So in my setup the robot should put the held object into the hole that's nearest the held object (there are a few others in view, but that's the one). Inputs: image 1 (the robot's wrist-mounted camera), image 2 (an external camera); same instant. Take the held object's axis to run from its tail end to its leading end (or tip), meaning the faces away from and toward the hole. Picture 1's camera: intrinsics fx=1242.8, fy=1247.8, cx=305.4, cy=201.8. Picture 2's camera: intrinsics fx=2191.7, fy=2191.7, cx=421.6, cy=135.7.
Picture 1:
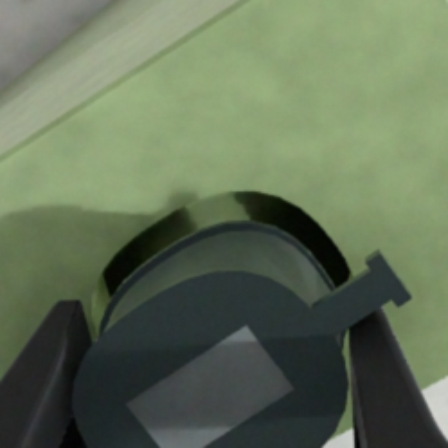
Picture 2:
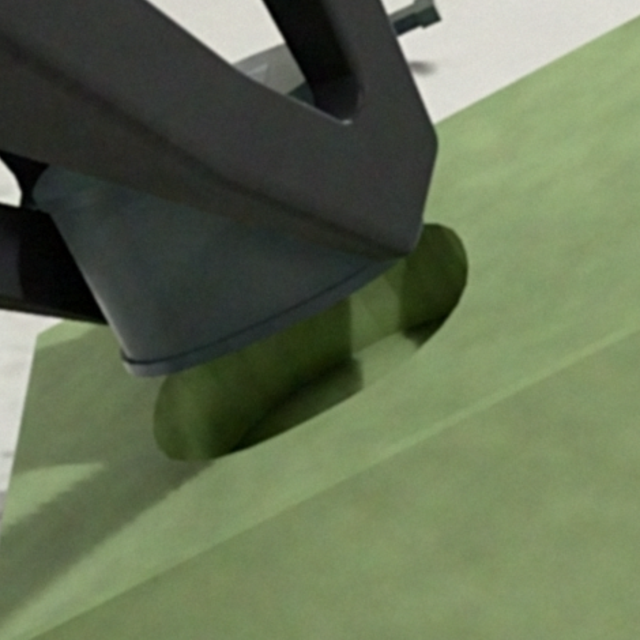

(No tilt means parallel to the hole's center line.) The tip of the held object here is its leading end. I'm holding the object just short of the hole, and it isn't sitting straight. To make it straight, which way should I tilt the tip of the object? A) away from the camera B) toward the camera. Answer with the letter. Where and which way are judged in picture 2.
A
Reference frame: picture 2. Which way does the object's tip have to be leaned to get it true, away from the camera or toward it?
Away
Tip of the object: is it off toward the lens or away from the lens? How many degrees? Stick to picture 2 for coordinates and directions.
Toward the lens, 7.5°
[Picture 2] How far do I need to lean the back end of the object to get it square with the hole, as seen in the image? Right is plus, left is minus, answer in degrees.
-5.7°
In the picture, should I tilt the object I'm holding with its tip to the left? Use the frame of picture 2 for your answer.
No
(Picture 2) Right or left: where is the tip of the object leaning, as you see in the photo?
left
